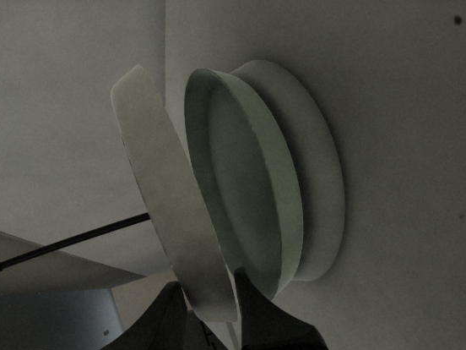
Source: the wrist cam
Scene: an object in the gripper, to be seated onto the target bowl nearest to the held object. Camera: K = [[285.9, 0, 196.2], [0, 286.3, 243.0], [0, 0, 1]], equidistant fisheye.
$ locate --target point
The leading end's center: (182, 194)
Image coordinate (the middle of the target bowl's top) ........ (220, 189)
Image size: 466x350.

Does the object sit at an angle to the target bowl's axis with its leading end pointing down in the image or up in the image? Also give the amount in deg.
Up, 5°
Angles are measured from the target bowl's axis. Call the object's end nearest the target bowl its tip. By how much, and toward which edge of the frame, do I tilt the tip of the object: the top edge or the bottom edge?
5° toward the bottom edge
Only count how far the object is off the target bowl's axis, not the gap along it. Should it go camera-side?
No.
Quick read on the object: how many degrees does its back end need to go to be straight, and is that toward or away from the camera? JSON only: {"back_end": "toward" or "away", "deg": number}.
{"back_end": "toward", "deg": 3}
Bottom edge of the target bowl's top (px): (249, 298)
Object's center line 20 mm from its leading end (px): (156, 205)
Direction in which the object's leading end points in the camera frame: [0.93, -0.37, 0.06]
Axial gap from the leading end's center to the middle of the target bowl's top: 31.4 mm
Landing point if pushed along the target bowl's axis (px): (224, 182)
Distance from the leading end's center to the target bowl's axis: 17.3 mm
